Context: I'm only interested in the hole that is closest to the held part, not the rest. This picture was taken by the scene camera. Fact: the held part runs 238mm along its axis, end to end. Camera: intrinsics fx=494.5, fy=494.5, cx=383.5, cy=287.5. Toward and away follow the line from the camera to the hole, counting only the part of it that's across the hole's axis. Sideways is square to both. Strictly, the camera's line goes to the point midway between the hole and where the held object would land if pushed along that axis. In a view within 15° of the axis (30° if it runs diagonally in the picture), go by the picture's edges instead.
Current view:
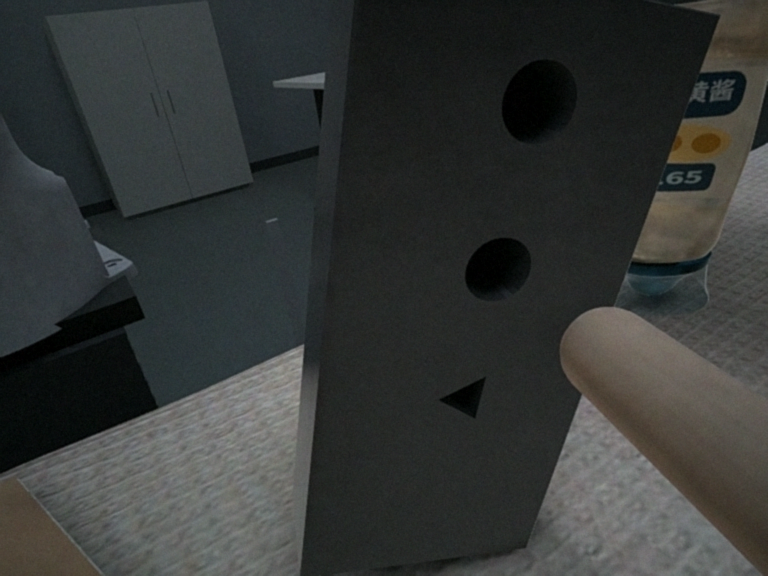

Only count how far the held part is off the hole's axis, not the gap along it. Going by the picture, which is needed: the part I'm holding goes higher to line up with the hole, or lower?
lower

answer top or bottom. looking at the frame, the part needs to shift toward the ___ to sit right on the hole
bottom

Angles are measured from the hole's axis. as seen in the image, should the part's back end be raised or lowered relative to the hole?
it should be lowered.

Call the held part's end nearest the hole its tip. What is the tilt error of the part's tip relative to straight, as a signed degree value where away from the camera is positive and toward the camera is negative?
+2.0°

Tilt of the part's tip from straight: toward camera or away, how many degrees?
Away, 2.0°
